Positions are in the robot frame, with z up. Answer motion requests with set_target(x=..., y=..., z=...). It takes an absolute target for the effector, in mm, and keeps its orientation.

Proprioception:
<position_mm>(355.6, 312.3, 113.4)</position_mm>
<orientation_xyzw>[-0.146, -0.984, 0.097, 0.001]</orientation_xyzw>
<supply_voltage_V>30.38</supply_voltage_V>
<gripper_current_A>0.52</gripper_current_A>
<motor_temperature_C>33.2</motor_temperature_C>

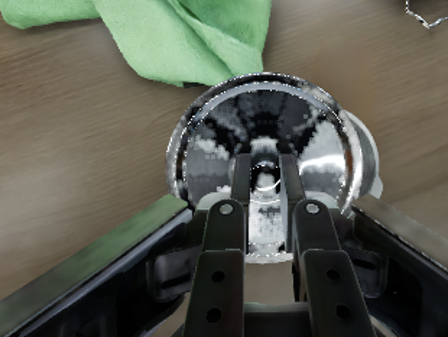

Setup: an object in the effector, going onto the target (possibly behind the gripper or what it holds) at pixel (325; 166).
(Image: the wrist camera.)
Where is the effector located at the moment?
(355.6, 312.3, 113.4)
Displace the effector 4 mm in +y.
set_target(x=355.6, y=316.3, z=113.4)
